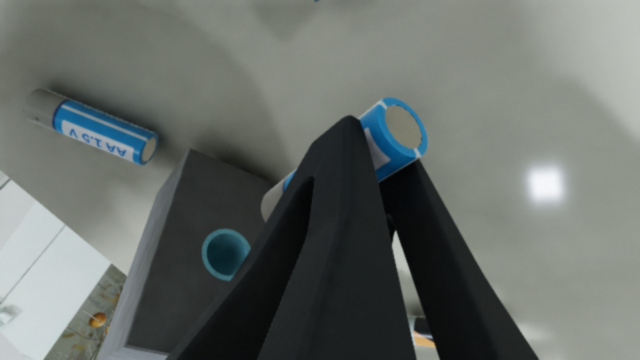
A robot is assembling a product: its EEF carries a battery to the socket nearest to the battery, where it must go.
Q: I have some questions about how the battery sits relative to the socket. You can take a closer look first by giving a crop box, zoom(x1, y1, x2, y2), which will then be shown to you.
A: zoom(180, 90, 440, 350)
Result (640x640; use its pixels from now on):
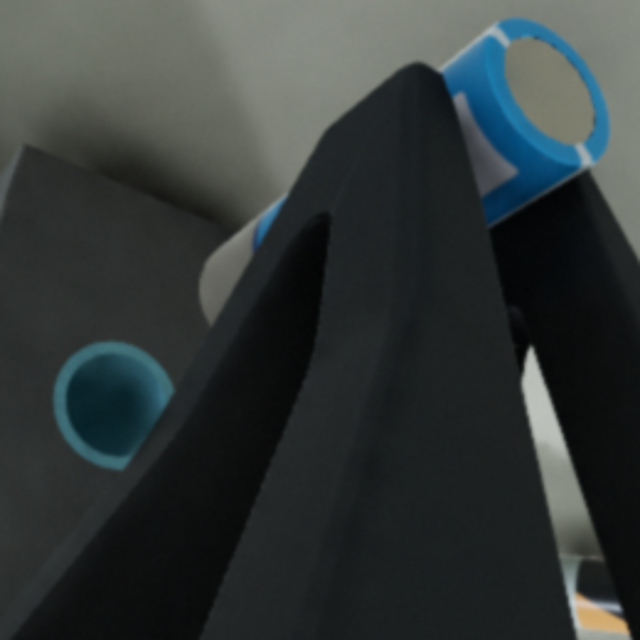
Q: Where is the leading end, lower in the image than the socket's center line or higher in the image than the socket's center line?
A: Higher
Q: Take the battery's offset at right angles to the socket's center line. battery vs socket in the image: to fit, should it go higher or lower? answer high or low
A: low
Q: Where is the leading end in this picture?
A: (246, 304)
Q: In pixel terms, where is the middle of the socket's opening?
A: (117, 404)
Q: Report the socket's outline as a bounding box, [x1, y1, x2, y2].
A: [66, 353, 166, 456]
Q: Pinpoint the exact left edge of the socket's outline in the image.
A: (66, 393)
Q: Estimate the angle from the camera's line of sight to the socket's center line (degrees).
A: 28 deg
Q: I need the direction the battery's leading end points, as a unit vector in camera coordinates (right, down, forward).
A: [-0.56, 0.41, 0.72]
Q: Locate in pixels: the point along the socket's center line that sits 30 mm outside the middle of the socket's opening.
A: (219, 330)
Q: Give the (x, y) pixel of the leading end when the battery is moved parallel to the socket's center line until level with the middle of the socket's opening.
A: (125, 392)
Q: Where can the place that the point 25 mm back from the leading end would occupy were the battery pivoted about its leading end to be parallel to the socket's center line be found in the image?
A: (370, 214)
